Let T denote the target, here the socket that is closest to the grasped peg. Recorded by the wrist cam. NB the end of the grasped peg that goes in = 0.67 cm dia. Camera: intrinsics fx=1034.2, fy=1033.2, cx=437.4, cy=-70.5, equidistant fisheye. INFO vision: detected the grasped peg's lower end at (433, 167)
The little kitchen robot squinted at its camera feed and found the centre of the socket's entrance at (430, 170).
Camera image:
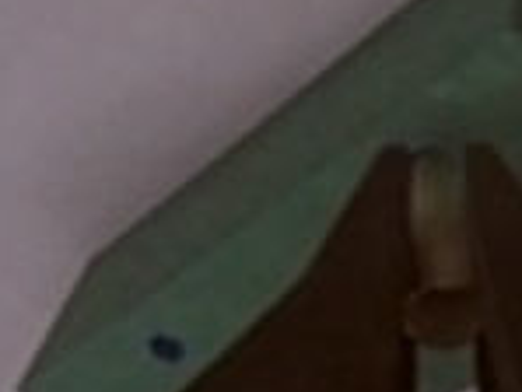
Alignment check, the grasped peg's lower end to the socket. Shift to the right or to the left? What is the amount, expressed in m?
Left, 0.0004 m
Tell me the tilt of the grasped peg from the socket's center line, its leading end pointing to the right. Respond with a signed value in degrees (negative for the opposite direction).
-5
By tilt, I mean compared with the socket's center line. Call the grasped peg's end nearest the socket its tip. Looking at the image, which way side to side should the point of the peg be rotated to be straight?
Right
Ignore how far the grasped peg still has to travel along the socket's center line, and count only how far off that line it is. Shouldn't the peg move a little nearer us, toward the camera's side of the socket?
No
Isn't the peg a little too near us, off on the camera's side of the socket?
Yes
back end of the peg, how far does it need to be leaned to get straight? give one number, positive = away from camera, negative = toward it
+16°
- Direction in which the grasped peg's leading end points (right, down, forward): [-0.03, -0.13, 0.99]
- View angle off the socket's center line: 37 degrees
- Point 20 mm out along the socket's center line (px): (411, 267)
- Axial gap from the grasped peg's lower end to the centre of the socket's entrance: 0.0017 m
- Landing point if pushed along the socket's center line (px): (435, 159)
